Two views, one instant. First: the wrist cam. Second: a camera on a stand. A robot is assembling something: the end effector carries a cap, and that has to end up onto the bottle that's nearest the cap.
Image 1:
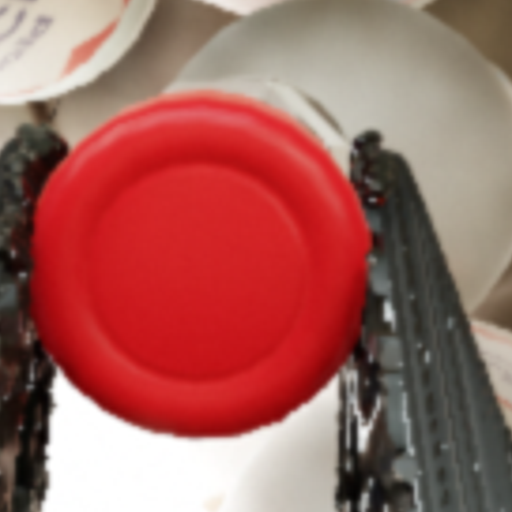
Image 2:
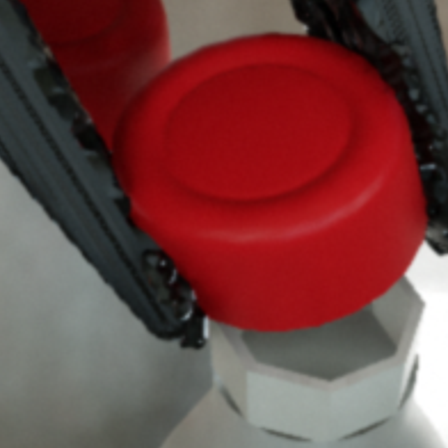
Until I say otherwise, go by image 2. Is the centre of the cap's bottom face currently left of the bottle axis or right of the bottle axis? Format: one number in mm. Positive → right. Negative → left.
-3.5
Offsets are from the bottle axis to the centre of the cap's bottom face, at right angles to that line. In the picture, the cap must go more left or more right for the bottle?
More right
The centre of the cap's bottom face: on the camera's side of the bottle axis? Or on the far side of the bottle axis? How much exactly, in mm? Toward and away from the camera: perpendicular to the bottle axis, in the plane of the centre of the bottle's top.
3.5 mm to the far side
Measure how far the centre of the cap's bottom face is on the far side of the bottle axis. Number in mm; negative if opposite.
+3.5
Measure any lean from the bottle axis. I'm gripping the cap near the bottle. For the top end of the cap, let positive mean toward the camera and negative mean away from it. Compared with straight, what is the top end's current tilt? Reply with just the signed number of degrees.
4
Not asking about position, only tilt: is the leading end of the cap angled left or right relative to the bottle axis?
Right
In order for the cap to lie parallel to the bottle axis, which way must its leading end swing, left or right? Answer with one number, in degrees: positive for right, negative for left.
-14
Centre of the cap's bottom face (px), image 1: (202, 250)
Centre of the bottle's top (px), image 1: (219, 193)
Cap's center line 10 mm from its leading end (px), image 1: (199, 266)
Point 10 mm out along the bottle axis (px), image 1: (190, 197)
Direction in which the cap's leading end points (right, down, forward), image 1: [0.00, -0.09, 1.00]
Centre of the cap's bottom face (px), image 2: (293, 219)
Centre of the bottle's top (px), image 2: (321, 306)
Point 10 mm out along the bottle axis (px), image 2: (325, 250)
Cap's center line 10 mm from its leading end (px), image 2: (268, 156)
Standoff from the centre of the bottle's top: 10.8 mm
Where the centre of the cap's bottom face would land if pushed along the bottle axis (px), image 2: (291, 281)
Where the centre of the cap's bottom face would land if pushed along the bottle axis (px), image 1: (232, 242)
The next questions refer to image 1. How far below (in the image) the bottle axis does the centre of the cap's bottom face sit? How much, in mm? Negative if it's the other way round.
+4.9
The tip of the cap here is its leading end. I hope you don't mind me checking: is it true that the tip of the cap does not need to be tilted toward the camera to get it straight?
No
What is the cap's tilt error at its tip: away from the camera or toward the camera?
The tip is off by 13° away from the camera.
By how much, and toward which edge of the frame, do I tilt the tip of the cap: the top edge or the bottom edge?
6° toward the bottom edge
